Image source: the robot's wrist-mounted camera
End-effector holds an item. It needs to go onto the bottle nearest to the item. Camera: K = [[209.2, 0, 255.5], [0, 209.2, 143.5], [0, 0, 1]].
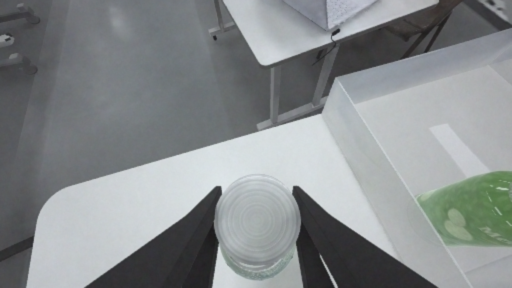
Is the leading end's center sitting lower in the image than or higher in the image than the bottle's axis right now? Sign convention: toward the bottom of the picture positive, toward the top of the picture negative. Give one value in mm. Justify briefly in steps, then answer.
Leading end at [257, 213], bottle at [254, 231]
Gap along the axis ≈ 13.9 mm
Pushed straight on, it lands at [258, 217]
Its miss has a component of 14.5 px toward the top of the picture
Scale that way ≈ 1.9 px/mm
Offset = 14.5 / 1.9 = 7.6 mm
Answer: -7.6
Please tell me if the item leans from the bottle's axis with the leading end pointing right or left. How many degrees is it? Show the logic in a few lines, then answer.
Leading end at [257, 213]
10 mm back along its center line: [257, 219]
If it were straight, that would be at [256, 210]
The difference has a component of 0.6 px right
At about 2.15 px/mm, that's 0.6 / 2.15 = 0.3 mm
Its back end leans asin(0.3 / 10) = 2° that way, so its leading end points left
Answer: 2 deg left
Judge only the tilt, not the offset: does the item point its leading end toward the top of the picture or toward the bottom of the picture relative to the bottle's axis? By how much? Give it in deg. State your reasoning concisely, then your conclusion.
Leading end at [257, 213]
10 mm back along its center line: [257, 219]
If it were straight, that would be at [256, 210]
The difference has a component of 8.3 px toward the bottom of the picture
At about 2.26 px/mm, that's 8.3 / 2.26 = 3.7 mm
Its back end leans asin(3.7 / 10) = 22° that way, so its leading end points toward the top of the picture
Answer: 22 deg up
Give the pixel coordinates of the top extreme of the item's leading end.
[257, 173]
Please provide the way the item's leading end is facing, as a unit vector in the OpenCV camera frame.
[0.03, 0.08, 1.00]
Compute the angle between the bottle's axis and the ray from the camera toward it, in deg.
5
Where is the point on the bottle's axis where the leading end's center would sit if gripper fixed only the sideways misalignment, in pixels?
[252, 229]
